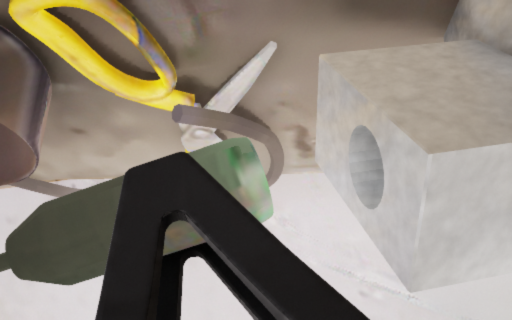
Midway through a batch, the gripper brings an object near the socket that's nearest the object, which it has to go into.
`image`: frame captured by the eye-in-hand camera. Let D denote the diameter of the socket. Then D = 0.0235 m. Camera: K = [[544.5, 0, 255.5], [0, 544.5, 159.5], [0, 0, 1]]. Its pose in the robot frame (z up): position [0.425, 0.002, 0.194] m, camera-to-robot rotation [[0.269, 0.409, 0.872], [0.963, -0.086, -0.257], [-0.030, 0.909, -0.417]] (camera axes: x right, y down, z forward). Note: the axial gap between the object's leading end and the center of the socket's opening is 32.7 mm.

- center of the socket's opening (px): (365, 167)
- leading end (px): (260, 176)
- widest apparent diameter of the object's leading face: 86 px
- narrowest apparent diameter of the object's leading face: 11 px
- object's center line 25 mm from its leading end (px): (160, 209)
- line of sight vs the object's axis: 83°
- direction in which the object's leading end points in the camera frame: [0.94, -0.31, 0.13]
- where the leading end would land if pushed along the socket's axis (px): (385, 158)
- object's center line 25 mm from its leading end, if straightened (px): (155, 190)
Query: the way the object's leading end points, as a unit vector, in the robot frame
[0.24, 0.90, -0.36]
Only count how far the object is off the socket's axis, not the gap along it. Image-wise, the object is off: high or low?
High
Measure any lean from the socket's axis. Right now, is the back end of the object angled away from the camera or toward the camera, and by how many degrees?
Away from the camera, 4 degrees
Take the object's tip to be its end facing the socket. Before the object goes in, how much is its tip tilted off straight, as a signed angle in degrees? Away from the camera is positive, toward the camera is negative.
-4°
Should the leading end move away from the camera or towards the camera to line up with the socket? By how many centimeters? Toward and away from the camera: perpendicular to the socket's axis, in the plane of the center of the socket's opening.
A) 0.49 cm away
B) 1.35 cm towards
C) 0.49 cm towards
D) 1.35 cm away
D
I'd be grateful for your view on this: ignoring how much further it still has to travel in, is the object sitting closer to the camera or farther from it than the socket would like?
closer
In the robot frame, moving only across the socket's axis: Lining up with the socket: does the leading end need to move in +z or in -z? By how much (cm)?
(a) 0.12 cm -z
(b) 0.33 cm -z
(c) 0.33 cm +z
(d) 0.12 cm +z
b
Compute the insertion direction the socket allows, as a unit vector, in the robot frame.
[0.38, 0.89, -0.23]
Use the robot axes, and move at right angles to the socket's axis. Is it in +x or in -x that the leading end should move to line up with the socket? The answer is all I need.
+x
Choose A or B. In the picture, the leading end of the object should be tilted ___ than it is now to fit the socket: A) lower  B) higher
A
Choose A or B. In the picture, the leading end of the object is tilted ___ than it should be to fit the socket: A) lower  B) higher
B
